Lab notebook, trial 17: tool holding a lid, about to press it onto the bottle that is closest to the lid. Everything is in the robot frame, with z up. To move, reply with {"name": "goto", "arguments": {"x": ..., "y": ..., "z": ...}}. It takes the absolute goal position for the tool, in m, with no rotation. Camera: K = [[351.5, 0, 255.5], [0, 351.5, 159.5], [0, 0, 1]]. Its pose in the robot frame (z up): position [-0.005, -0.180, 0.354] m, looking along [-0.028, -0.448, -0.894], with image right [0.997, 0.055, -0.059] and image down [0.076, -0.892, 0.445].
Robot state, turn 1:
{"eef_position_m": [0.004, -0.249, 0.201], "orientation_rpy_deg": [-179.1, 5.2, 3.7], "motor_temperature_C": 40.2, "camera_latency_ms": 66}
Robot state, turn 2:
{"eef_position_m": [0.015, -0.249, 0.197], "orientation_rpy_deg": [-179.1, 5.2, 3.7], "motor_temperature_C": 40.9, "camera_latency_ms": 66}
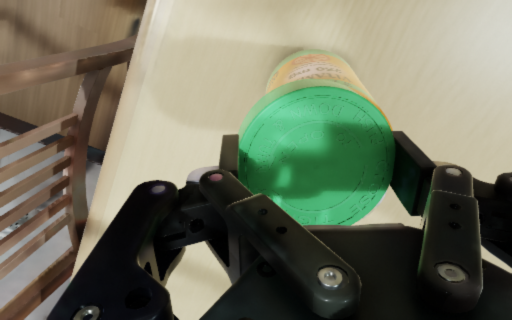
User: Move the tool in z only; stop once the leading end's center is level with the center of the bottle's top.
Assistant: {"name": "goto", "arguments": {"x": 0.015, "y": -0.249, "z": 0.176}}

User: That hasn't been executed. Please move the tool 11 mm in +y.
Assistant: {"name": "goto", "arguments": {"x": 0.015, "y": -0.238, "z": 0.197}}

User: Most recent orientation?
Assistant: [-179.1, 5.2, 3.7]
